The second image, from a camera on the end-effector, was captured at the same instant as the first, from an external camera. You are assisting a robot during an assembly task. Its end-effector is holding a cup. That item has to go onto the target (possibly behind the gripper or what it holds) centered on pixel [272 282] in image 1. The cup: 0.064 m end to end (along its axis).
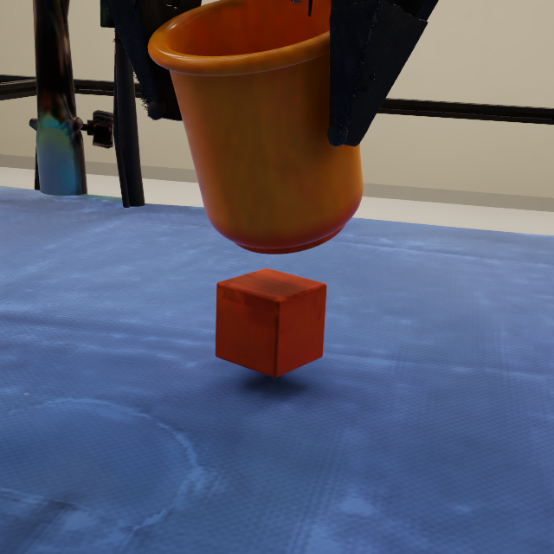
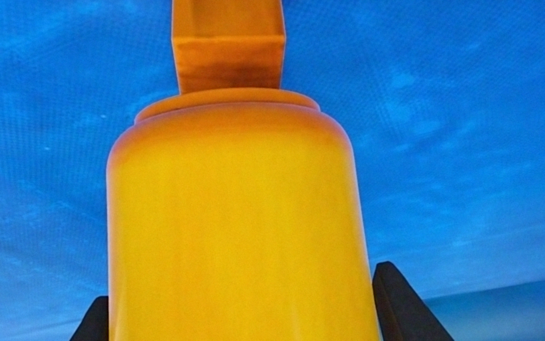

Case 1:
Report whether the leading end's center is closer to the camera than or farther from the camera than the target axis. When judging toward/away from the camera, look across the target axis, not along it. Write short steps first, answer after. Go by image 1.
Image 1: leading end at (287, 222), target at (272, 282)
Image 2: leading end at (228, 118), target at (230, 76)
Let g be the gap along the axis, d the offset away from image 1's camera, and s the offset to the right in image 1
s ≈ 4.1 mm
In image 1 it looks 19.2 mm out along the axis: 0.96 g + 0.29 d = 19.2
In image 2 it looks 8.6 mm out along the axis: 0.76 g - 0.52 d - 0.39 s = 8.6
Solving: g = 18.0 mm, d = 6.7 mm
So: Farther
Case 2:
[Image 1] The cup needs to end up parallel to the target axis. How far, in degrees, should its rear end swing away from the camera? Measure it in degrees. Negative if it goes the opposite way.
17
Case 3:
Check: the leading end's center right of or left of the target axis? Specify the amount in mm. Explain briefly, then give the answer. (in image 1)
Leading end at (287, 222), target at (272, 282)
Gap along the axis ≈ 18.0 mm
Pushed straight on, it lands at (285, 277)
Its miss has a component of 13.0 px right
Scale that way ≈ 3.17 px/mm
Offset = 13.0 / 3.17 = 4.1 mm
So: 4.1 mm right
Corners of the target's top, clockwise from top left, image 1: (214, 281), (266, 266), (329, 283), (279, 300)
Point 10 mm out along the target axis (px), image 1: (273, 251)
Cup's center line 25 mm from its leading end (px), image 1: (276, 149)
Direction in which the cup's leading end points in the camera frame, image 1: [0.15, 0.82, 0.55]
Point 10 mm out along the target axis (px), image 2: (232, 109)
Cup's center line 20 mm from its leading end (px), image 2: (236, 213)
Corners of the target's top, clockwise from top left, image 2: (169, 39), (287, 37), (279, 106), (181, 109)
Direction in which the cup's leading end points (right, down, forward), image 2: [-0.09, -0.98, 0.16]
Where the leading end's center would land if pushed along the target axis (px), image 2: (225, 53)
